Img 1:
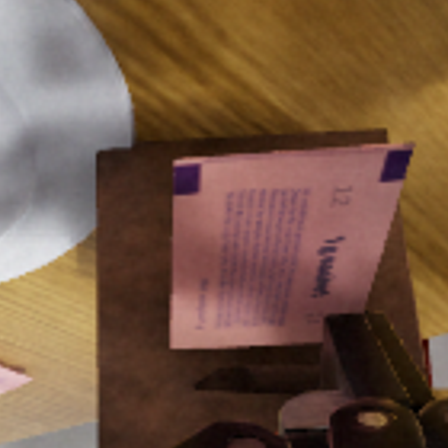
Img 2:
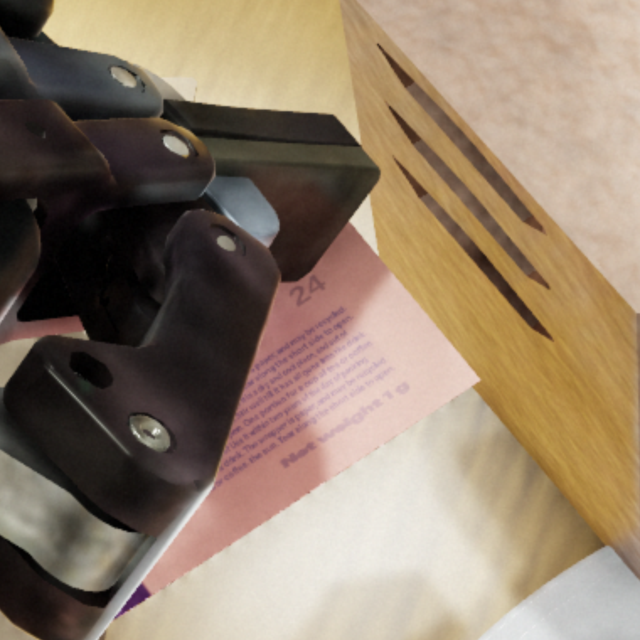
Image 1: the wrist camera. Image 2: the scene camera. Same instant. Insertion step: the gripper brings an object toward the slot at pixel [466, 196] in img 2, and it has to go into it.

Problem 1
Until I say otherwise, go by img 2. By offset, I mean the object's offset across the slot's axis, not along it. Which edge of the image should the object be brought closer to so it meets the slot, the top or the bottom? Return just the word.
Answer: top

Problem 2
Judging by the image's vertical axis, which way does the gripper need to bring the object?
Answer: Up

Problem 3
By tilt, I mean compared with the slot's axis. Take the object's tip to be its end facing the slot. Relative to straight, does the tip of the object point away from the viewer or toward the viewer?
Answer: toward
